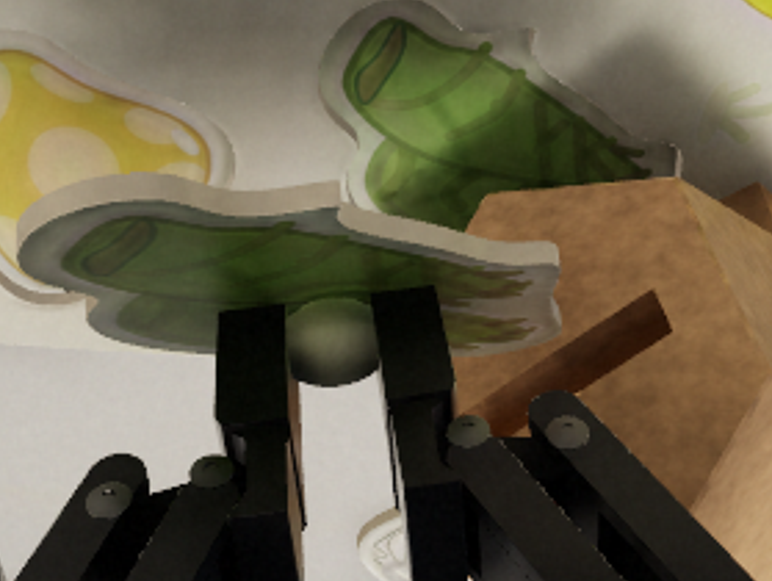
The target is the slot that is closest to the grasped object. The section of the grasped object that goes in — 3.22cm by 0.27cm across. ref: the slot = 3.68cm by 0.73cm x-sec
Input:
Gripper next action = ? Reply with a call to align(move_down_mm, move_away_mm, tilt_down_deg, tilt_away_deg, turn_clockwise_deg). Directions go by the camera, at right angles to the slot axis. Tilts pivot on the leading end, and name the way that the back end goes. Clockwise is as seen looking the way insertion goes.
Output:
align(4.2, 2.1, -4, 0, -16)
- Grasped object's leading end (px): (536, 335)
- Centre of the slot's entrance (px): (558, 376)
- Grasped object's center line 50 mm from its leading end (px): (278, 271)
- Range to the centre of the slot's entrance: 21.7 cm
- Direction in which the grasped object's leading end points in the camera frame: [0.56, 0.23, 0.79]
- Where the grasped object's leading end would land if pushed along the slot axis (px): (580, 352)
